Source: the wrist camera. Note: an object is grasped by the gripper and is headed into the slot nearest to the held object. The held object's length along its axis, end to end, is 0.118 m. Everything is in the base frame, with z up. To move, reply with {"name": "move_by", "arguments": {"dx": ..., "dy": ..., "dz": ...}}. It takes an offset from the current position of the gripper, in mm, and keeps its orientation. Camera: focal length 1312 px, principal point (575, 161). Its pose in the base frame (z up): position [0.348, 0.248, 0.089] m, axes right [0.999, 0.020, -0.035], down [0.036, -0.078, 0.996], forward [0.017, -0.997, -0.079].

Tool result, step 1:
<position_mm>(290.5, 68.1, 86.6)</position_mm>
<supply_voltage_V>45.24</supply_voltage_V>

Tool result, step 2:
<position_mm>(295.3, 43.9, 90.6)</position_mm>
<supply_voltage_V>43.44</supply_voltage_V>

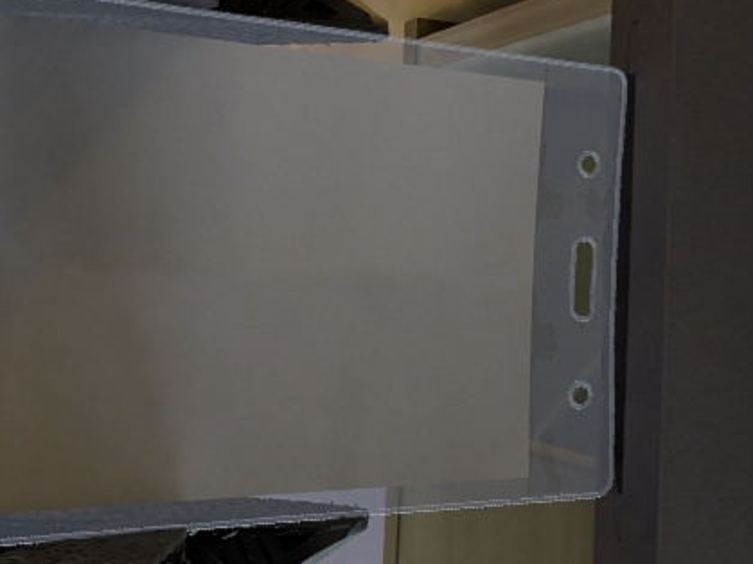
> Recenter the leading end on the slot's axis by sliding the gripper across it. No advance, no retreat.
{"name": "move_by", "arguments": {"dx": -0.1, "dy": -0.1, "dz": -0.6}}

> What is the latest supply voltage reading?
43.44 V
